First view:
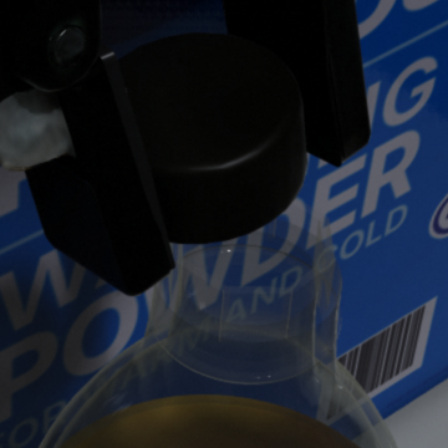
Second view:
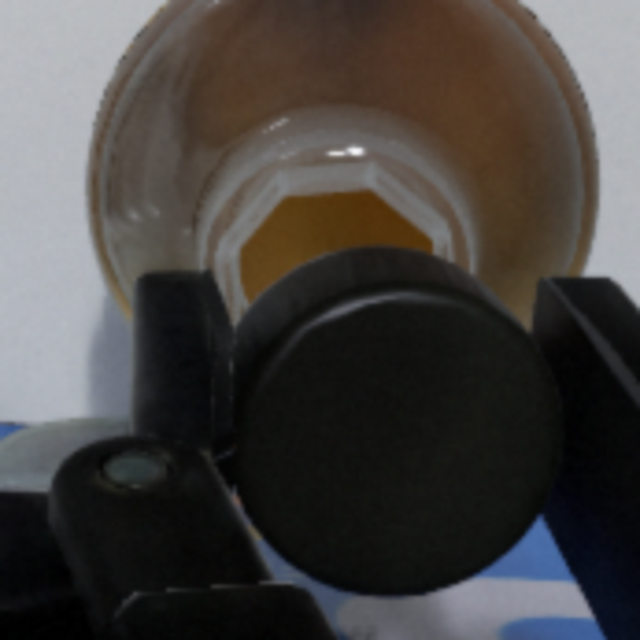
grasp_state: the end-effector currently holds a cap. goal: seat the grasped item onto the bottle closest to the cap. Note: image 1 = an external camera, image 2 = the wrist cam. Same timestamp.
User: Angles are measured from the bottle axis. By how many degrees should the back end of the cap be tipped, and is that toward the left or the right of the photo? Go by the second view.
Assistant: 9°, toward the left.
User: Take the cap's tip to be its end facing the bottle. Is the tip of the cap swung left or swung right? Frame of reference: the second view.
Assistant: It's swung left.
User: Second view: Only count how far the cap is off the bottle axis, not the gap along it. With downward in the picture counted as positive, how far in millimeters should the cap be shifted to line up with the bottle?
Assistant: -8.0 mm
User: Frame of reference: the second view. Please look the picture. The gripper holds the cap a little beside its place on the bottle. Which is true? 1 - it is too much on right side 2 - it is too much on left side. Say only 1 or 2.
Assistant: 1
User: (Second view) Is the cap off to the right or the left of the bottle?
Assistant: It's off to the right.
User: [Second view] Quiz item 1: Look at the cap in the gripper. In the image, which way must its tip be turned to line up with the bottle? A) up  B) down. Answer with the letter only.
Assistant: B
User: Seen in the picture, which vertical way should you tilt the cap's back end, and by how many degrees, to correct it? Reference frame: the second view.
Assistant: Up, 2°
